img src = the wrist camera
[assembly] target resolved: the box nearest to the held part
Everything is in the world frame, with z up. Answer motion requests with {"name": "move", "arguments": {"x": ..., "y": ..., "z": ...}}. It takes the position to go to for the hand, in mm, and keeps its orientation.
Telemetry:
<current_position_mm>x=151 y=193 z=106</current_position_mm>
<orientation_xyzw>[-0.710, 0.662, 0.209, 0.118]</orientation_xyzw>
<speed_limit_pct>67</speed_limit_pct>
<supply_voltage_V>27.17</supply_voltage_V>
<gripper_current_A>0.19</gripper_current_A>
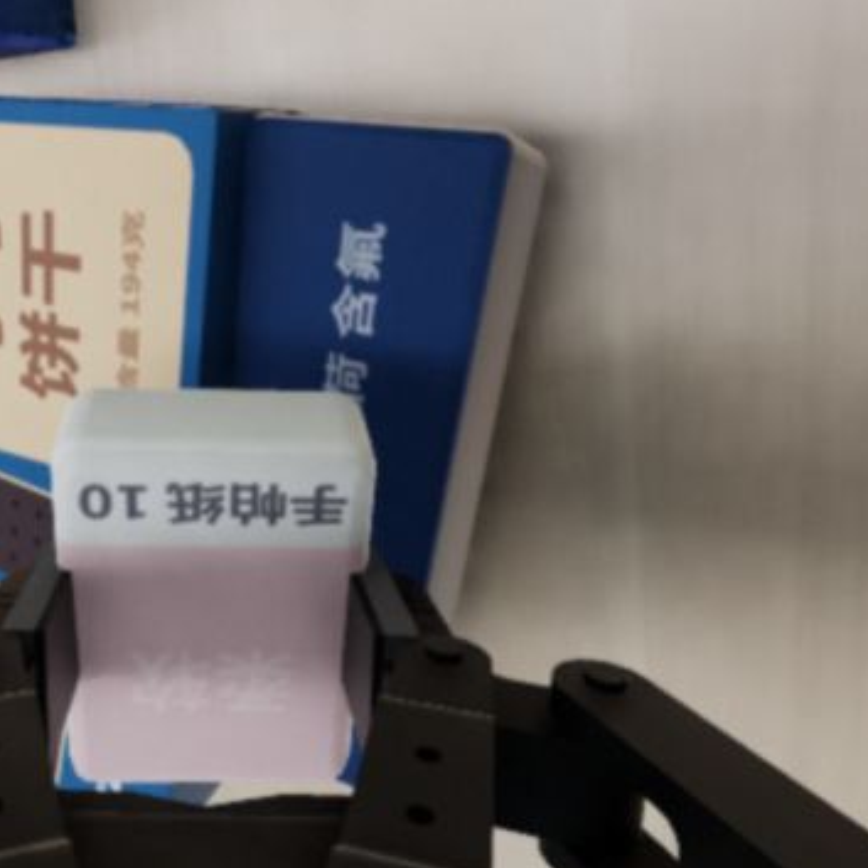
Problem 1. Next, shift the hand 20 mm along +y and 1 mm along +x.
{"name": "move", "arguments": {"x": 152, "y": 213, "z": 106}}

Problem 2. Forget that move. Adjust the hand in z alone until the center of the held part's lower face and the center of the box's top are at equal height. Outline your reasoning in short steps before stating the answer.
Now at x=151 y=193 z=106
Move by x=0 y=0 z=-40
x: 151 + 0 = 151
y: 193 + 0 = 193
z: 106 - 40 = 66
=> {"name": "move", "arguments": {"x": 151, "y": 193, "z": 66}}
